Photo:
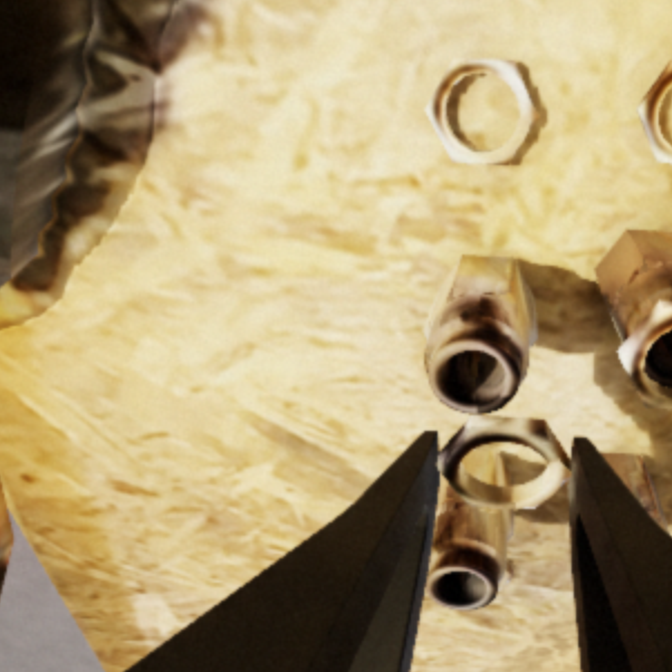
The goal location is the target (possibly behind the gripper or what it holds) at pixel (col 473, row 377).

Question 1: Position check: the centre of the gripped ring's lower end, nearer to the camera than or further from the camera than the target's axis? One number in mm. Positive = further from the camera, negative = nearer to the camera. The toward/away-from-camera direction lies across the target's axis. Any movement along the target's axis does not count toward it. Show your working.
Leading end at [505, 458], target at [473, 377]
Gap along the axis ≈ 12.9 mm
Pushed straight on, it lands at [506, 419]
Its miss has a component of 39.0 px further from the camera
Scale that way ≈ 3.5 px/mm
Offset = 39.0 / 3.5 = 11.1 mm
Answer: 11.1

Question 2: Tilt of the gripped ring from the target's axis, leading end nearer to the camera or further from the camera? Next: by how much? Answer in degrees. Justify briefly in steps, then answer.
If it were straight, the gripped ring would be seen about 43° from end-on
It's seen about 51° from end-on
Its rear end leans 51 - 43 = 8° further from the camera, so its leading end points nearer to the camera
Answer: Nearer, 8°

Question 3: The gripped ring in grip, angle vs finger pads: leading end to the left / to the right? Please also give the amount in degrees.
Hard to tell from this view: somewhere between 9° left and 19° right. I'd look again from closer, or from another side.

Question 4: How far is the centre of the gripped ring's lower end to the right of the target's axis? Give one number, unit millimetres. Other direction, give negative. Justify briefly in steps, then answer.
Leading end at [505, 458], target at [473, 377]
Gap along the axis ≈ 12.9 mm
Pushed straight on, it lands at [506, 419]
Its miss has a component of 36.3 px to the right
Scale that way ≈ 4.3 px/mm
Offset = 36.3 / 4.3 = 8.4 mm
Answer: 8.4

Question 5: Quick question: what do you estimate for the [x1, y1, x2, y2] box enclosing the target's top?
[427, 337, 520, 414]

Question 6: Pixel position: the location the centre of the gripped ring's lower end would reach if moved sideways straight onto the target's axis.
[468, 413]
